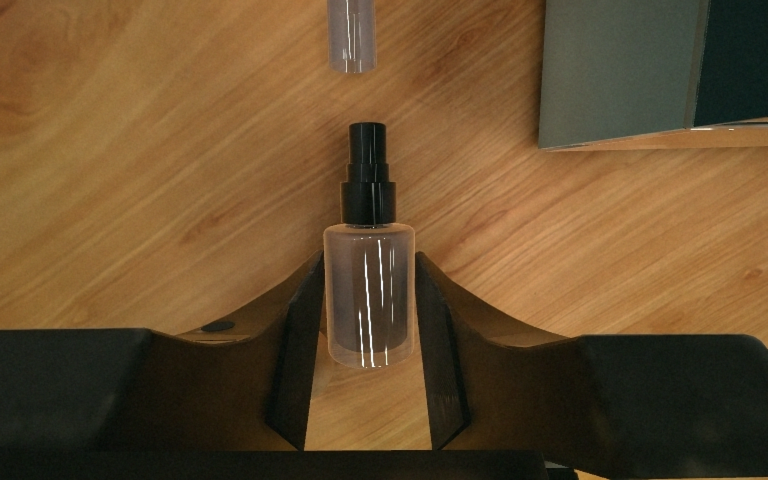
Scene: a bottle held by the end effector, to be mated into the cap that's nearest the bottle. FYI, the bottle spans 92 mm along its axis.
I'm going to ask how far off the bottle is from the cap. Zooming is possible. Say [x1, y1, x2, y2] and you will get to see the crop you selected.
[230, 0, 580, 350]
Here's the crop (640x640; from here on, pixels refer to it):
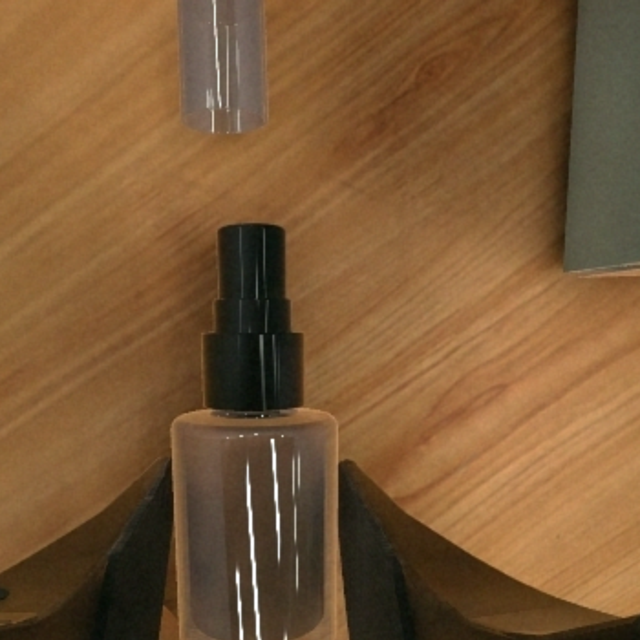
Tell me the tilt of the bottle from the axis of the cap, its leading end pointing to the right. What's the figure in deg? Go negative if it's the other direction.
1
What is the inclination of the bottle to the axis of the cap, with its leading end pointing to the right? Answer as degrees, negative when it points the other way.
1
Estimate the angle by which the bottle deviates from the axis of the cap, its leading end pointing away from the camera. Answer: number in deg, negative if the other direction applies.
1
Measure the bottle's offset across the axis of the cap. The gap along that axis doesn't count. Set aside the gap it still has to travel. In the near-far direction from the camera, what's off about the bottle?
It's too near the camera.
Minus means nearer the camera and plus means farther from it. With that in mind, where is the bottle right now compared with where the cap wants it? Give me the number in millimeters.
-12.4 mm
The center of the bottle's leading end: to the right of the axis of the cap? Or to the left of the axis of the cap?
right
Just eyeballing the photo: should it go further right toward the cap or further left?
It should go further left.
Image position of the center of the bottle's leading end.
(251, 228)
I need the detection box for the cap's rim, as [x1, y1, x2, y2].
[185, 109, 264, 133]
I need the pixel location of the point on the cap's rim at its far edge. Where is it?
(226, 133)
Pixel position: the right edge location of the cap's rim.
(264, 121)
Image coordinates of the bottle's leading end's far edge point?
(250, 233)
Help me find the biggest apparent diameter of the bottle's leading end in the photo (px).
70 px
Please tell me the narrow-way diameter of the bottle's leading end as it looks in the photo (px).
11 px
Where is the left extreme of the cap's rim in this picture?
(184, 121)
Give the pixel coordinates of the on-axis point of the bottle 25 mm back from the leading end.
(253, 347)
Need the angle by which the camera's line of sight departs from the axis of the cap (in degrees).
74 degrees
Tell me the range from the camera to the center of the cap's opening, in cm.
15.7 cm
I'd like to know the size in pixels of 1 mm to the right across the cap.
4.5
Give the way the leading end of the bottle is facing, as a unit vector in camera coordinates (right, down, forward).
[-0.01, -0.99, -0.17]
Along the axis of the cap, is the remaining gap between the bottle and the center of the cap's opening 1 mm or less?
no
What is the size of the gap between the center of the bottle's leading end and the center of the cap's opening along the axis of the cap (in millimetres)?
24.2 mm
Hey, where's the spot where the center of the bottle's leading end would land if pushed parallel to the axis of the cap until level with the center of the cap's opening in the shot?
(247, 103)
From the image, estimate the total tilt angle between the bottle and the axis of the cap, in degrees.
1 degree
